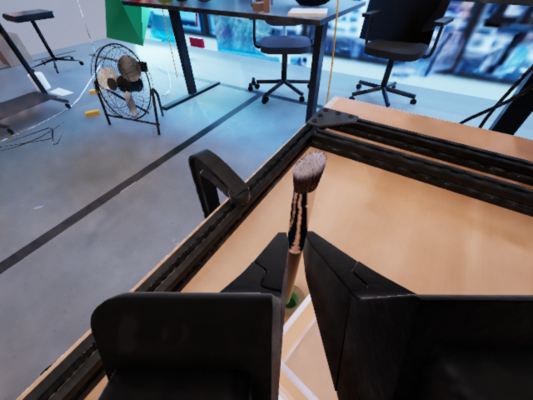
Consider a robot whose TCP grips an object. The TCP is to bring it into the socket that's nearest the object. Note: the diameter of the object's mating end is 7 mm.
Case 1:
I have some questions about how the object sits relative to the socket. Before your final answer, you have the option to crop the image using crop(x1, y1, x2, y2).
crop(250, 250, 350, 350)
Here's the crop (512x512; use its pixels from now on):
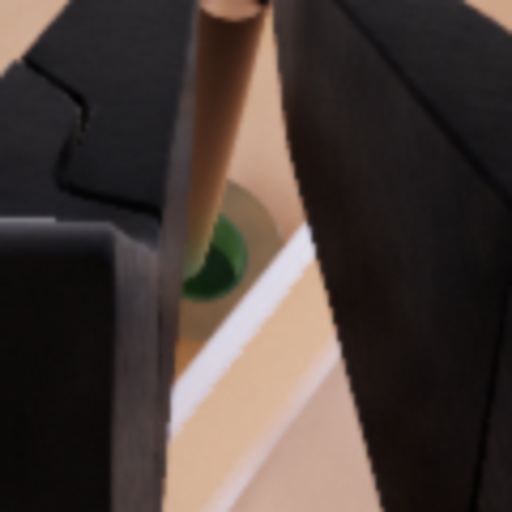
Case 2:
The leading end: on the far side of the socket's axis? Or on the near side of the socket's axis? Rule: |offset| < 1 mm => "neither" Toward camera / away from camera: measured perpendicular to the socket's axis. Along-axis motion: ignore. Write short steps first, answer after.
Leading end at x=180, y=257, socket at x=199, y=253
Gap along the axis ≈ 1.8 mm
Pushed straight in, it lands at x=179, y=262
Its miss has a component of 12.8 px to the near side
Scale that way ≈ 6.88 px/mm
Offset = 12.8 / 6.88 = 1.9 mm
=> Near side
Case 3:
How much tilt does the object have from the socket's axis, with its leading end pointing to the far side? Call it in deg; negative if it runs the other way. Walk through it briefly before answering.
Leading end at x=180, y=257
50 mm back along its center line: x=205, y=126
If it were straight, that would be at x=197, y=83
The difference has a component of 40.6 px to the near side
At about 8.06 px/mm, that's 40.6 / 8.06 = 5.0 mm
Its top leans asin(5.0 / 50) = 6° that way, so its leading end points to the far side
=> +6
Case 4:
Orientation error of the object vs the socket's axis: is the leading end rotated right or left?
Left
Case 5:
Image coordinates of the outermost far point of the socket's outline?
x=204, y=212
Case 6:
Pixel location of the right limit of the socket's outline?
x=242, y=260
